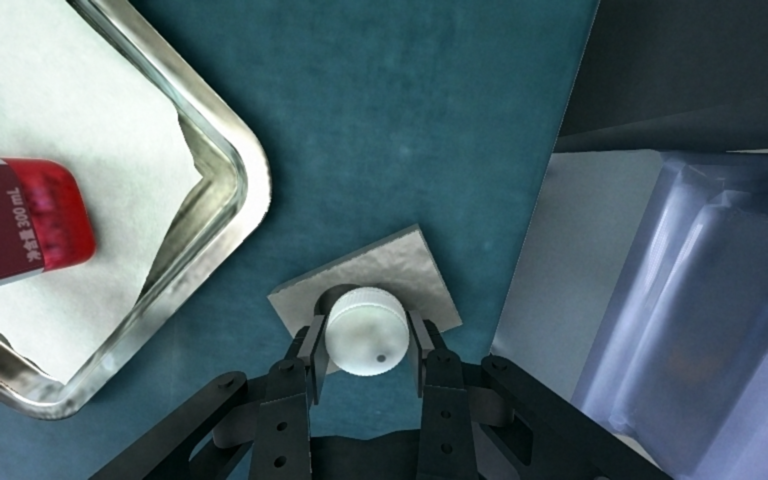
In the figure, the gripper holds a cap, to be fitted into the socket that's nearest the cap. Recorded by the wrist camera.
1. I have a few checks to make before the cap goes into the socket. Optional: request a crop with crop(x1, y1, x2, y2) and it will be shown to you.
crop(290, 200, 480, 390)
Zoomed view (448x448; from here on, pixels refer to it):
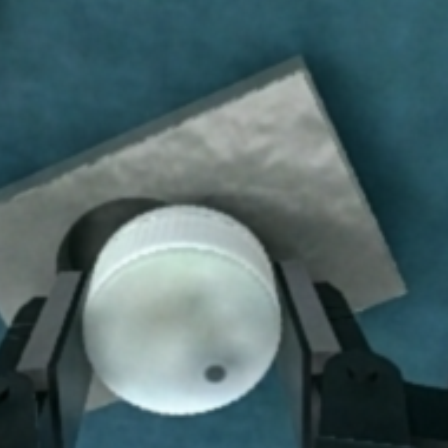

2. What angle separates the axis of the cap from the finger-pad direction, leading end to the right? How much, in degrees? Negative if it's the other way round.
1

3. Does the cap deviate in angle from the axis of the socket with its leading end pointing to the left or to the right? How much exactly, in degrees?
6° left

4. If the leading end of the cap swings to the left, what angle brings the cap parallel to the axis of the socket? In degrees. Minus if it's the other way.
-6

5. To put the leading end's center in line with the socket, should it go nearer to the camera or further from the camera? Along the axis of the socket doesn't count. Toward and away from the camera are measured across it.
further

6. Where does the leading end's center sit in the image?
(183, 285)

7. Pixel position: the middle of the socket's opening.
(141, 277)

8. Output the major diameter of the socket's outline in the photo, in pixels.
174

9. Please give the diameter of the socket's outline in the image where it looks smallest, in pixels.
153

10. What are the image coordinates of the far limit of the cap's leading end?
(163, 359)

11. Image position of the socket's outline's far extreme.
(124, 349)

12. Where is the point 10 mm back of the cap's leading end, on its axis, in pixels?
(182, 312)

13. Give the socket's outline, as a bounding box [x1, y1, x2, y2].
[55, 197, 229, 352]

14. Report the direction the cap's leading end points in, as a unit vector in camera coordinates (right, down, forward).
[-0.05, -0.28, 0.96]

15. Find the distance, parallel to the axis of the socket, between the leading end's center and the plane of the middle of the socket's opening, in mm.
5.8 mm

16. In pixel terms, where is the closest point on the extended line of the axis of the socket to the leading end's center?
(137, 291)

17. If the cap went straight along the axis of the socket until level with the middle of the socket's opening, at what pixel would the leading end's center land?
(186, 271)
